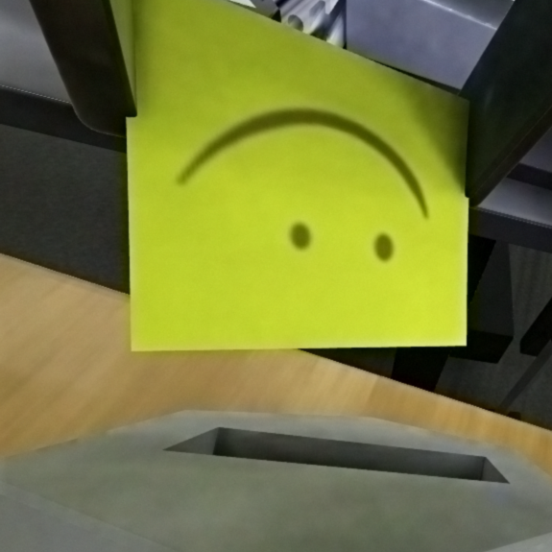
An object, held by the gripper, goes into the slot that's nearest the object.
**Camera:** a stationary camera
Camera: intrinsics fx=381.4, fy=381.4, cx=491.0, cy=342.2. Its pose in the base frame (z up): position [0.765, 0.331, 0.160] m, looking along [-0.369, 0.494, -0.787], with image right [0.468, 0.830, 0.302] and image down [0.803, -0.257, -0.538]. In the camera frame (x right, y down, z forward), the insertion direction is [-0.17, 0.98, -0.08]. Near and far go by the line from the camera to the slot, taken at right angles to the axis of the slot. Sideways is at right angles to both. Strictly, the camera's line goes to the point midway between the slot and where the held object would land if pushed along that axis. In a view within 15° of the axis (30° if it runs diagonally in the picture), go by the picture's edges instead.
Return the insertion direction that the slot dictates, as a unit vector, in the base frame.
[0.74, -0.43, -0.52]

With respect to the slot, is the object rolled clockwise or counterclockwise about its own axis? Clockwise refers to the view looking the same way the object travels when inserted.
counterclockwise

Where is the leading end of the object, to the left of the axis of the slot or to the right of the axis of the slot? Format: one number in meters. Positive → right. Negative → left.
-0.0093

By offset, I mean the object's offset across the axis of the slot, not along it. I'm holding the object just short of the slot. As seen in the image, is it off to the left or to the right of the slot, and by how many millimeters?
To the left, 9.3 mm

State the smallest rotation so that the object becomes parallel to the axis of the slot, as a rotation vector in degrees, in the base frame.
[-6, 0, -9]

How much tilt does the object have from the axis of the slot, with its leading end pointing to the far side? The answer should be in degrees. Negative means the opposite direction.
2

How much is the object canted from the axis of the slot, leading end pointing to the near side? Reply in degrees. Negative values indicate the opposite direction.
-2

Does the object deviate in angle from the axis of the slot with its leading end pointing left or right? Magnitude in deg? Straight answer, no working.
11° right

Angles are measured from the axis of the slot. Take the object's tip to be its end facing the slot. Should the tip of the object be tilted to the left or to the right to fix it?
The tip should be tilted to the left.
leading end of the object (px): (326, 346)
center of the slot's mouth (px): (359, 454)
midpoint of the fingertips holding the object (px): (322, 145)
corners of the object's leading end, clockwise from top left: (131, 351), (151, 347), (432, 343), (466, 345)
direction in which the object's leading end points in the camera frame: [-0.01, 1.00, 0.02]
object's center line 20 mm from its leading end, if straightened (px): (347, 244)
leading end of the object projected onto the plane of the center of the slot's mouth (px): (306, 446)
